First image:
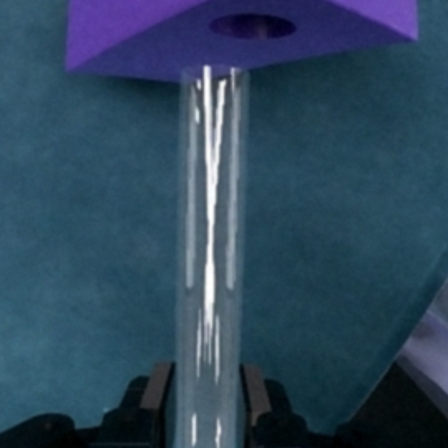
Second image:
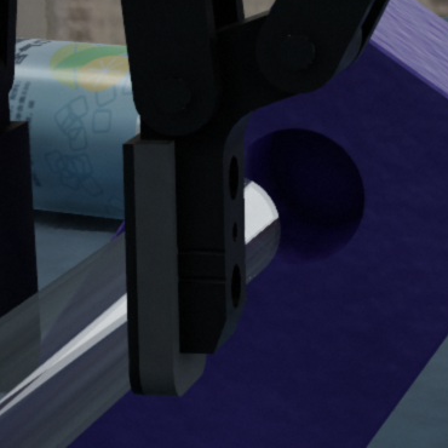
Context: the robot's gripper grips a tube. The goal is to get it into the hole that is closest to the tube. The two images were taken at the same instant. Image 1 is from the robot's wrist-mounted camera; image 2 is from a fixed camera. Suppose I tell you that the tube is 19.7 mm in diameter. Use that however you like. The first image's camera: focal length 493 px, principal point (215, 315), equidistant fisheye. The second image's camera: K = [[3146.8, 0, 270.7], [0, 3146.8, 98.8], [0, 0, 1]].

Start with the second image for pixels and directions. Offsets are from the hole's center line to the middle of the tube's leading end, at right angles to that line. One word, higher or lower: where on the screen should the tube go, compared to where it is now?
higher

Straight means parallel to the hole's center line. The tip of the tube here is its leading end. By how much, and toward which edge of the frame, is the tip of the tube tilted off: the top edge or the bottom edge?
2° toward the bottom edge

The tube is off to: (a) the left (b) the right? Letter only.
a
